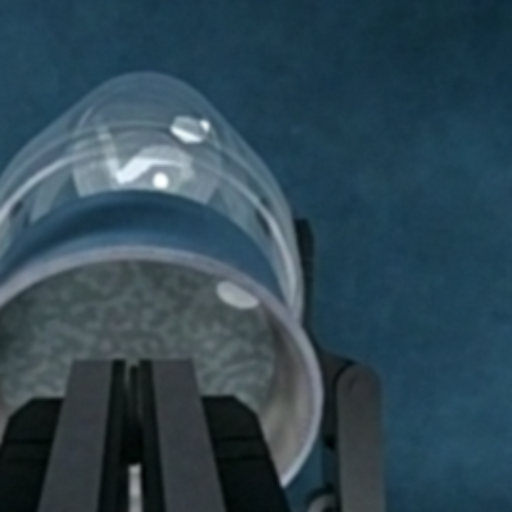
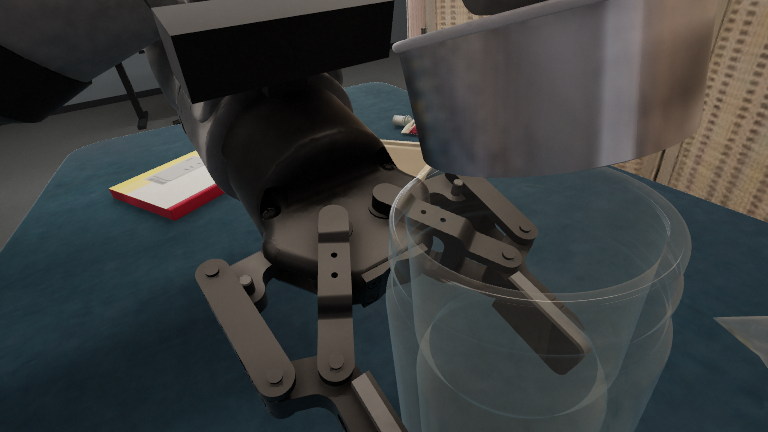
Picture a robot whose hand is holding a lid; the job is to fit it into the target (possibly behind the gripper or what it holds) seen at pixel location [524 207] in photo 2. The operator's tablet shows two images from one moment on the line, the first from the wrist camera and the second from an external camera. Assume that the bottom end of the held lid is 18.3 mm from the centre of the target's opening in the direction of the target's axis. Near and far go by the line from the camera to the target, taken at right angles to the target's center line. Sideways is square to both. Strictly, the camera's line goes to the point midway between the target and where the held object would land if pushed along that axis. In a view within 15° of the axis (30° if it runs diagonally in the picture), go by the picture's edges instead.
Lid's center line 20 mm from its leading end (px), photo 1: (134, 413)
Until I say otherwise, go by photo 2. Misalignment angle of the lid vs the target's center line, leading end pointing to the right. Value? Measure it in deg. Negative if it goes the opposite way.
10
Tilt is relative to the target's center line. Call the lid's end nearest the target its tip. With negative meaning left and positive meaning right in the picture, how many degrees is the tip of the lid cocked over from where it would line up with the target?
10°
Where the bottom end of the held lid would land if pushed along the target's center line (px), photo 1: (136, 298)
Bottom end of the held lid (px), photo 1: (134, 335)
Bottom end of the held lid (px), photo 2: (543, 133)
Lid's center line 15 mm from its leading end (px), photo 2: (537, 51)
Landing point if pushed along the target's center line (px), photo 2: (533, 213)
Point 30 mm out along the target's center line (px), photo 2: (538, 68)
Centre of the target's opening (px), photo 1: (134, 313)
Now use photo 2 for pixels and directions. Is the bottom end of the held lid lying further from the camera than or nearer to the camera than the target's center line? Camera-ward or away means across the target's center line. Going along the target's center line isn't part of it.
Nearer
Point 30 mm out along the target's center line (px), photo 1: (130, 382)
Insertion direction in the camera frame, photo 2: [0.11, 0.84, 0.53]
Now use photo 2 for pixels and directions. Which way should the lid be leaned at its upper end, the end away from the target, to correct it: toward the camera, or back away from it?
Toward the camera
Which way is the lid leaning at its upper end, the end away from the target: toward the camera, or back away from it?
Back away from it
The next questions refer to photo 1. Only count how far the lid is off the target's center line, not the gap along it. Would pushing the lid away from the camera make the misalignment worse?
No
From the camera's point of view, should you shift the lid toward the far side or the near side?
The far side
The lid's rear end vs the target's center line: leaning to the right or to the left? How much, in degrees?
2° right
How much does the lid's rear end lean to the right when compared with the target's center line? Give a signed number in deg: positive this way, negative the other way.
2
